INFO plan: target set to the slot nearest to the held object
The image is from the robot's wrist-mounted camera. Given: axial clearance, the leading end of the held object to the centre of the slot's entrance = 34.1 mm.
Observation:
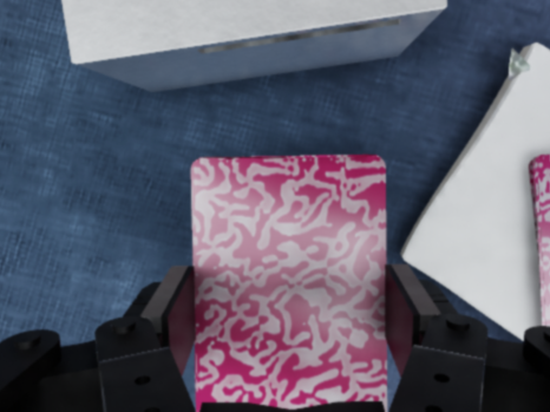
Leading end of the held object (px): (288, 155)
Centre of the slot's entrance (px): (298, 36)
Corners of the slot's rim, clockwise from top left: (195, 49), (403, 18), (398, 24), (201, 53)
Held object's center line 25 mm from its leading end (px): (289, 238)
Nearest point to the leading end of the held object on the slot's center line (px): (314, 151)
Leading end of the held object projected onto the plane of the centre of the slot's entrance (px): (272, 39)
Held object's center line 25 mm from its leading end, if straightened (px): (299, 237)
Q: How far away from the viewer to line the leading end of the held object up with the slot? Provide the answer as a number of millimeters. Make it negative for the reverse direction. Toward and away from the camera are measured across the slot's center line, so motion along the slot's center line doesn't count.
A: 1
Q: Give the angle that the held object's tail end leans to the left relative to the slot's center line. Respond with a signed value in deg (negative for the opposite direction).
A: 7
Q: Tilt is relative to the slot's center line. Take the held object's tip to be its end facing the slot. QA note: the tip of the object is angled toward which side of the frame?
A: Right
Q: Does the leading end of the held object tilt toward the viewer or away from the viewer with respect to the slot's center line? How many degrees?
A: 1 degree away
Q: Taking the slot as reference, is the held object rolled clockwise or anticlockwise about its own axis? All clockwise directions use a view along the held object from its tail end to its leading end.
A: Clockwise
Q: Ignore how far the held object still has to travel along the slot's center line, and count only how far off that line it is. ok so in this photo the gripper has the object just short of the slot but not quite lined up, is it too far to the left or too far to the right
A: too far to the left
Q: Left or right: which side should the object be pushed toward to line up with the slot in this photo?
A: right
